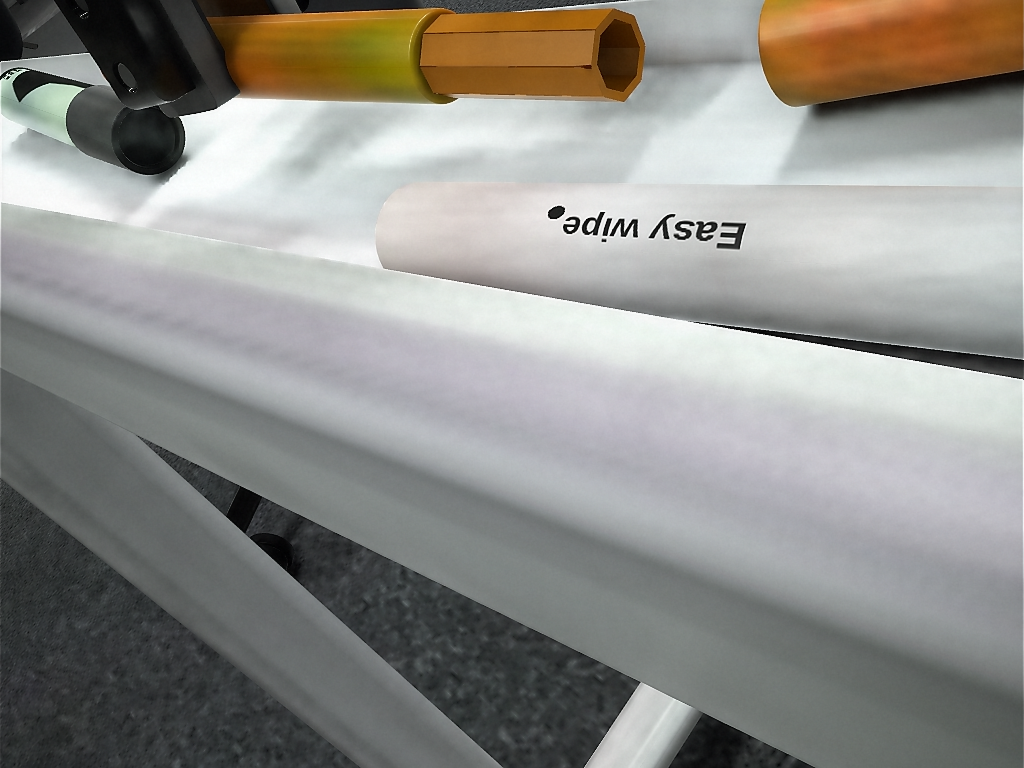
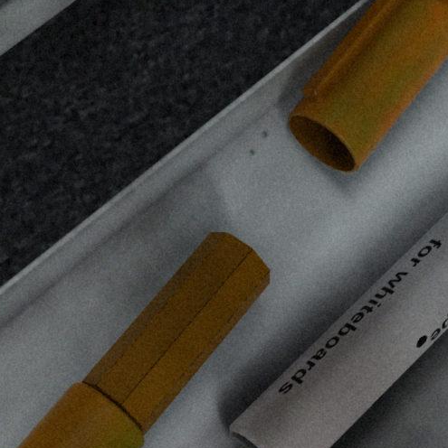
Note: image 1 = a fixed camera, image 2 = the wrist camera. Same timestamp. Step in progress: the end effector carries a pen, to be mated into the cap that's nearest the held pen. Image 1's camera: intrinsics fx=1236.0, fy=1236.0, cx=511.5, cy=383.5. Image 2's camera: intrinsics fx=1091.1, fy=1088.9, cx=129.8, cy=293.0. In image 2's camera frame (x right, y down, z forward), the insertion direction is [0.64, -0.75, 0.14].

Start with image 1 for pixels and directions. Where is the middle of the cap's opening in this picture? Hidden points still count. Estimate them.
(788, 46)
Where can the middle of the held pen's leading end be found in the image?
(618, 55)
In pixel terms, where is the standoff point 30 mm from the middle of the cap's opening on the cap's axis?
(615, 79)
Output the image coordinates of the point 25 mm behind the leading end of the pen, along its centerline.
(494, 56)
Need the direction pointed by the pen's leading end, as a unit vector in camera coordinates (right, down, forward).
[0.75, 0.17, -0.64]
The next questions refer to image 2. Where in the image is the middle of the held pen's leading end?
(240, 257)
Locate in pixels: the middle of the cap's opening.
(321, 143)
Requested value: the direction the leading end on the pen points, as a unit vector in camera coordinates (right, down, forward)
[0.63, -0.72, 0.29]
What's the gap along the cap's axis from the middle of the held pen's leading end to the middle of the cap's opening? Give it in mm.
27.1 mm
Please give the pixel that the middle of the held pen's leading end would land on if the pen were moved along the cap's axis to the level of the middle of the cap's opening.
(334, 145)
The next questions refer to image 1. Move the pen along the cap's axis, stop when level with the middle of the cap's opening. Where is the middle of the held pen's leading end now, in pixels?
(777, 23)
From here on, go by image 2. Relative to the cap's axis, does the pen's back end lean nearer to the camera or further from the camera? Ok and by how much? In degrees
9° nearer
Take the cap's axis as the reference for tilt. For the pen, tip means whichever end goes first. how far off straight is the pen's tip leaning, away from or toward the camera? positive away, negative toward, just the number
+9°
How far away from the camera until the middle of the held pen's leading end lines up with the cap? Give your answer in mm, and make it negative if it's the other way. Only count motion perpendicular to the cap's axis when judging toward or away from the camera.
3.4
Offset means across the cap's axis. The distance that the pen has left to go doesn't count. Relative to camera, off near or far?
Near
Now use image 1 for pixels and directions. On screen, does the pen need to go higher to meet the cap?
No
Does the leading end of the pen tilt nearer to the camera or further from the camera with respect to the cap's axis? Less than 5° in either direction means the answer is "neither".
neither
